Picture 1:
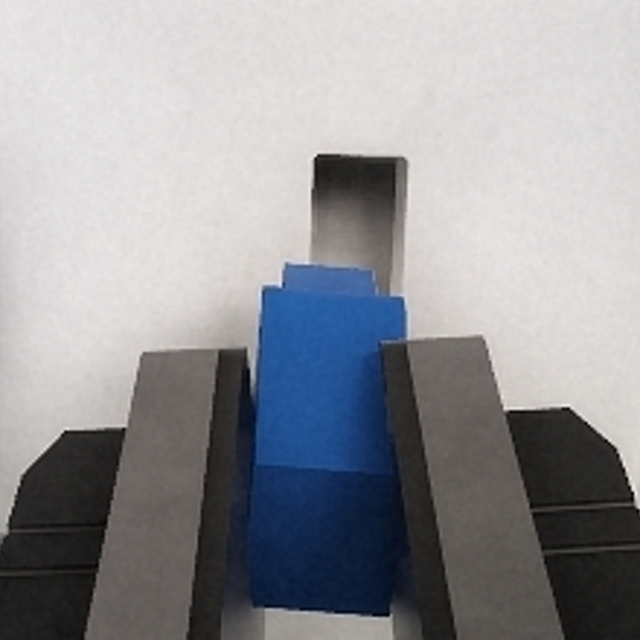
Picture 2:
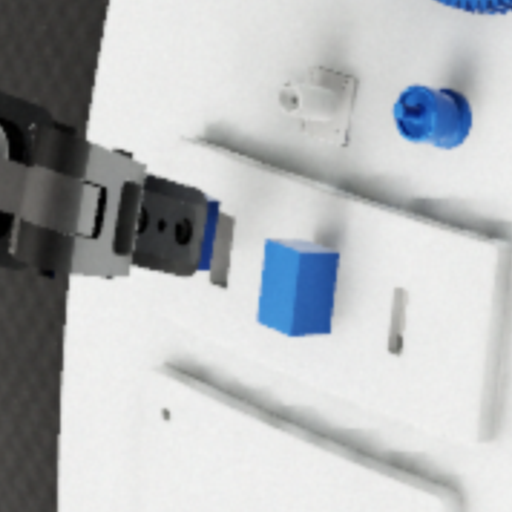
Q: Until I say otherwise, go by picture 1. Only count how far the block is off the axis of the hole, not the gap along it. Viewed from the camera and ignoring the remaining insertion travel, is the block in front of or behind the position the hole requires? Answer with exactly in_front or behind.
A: behind
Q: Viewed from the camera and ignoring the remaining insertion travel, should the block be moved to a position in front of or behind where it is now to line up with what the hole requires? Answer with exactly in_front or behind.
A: in_front
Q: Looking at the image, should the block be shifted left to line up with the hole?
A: No
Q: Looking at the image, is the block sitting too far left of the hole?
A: Yes
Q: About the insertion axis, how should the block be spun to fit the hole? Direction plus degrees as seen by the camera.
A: CCW 4°
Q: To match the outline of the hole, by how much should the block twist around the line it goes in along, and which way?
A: Anticlockwise, 4°.
